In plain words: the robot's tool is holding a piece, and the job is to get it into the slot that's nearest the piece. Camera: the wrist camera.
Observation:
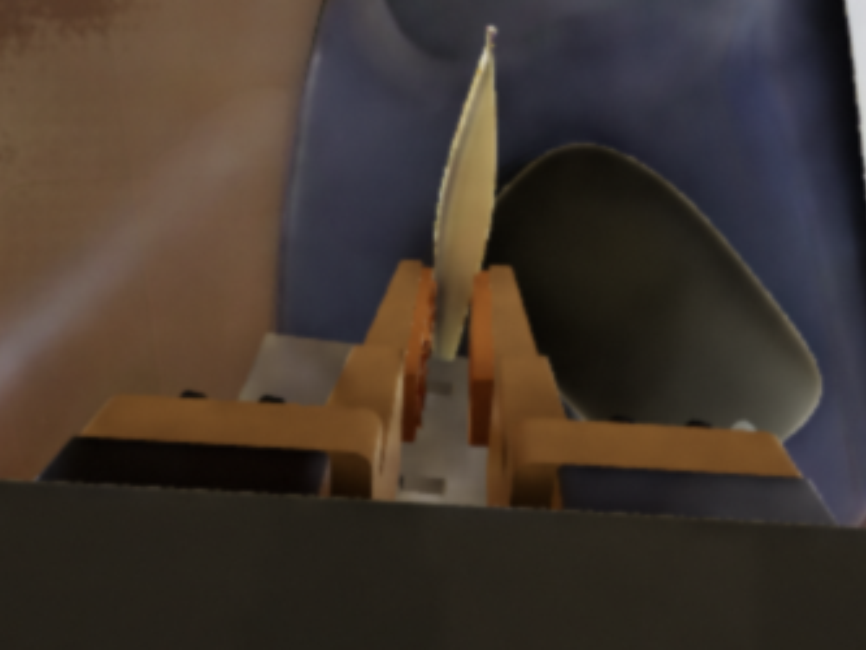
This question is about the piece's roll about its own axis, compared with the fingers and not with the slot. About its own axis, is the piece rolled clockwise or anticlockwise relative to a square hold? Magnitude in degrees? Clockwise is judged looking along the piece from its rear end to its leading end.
6 deg anticlockwise
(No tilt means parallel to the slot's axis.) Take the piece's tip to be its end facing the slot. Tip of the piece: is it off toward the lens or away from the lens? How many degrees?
Toward the lens, 5°
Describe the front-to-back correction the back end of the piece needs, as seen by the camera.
Leaning toward the camera
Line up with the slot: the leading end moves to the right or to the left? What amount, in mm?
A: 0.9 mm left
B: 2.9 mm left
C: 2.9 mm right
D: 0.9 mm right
A
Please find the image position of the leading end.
(443, 357)
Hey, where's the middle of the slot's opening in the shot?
(434, 387)
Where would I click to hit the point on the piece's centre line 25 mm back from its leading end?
(457, 259)
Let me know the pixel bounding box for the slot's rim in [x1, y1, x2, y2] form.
[413, 379, 455, 396]
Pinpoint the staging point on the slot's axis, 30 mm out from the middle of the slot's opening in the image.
(449, 285)
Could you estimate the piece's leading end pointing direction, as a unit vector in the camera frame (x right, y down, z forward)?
[-0.13, 0.86, 0.49]
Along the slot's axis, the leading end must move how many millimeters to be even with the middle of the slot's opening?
9.6 mm
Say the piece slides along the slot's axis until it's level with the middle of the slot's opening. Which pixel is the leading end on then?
(438, 387)
